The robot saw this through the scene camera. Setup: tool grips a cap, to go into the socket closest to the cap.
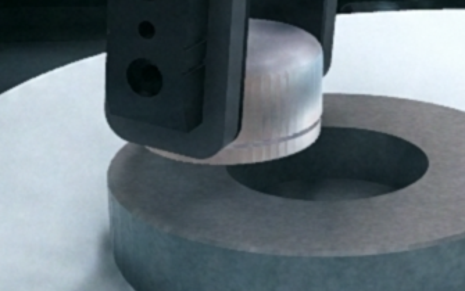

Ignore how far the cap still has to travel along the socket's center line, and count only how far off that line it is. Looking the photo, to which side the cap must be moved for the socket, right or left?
Right

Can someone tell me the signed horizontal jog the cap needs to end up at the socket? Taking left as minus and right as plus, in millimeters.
+17.1 mm

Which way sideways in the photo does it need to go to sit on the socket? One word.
right

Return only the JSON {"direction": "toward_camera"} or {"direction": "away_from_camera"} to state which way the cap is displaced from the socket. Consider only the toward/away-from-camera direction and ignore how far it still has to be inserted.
{"direction": "away_from_camera"}

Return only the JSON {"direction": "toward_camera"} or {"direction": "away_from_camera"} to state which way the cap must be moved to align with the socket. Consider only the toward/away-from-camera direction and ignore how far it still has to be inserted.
{"direction": "toward_camera"}
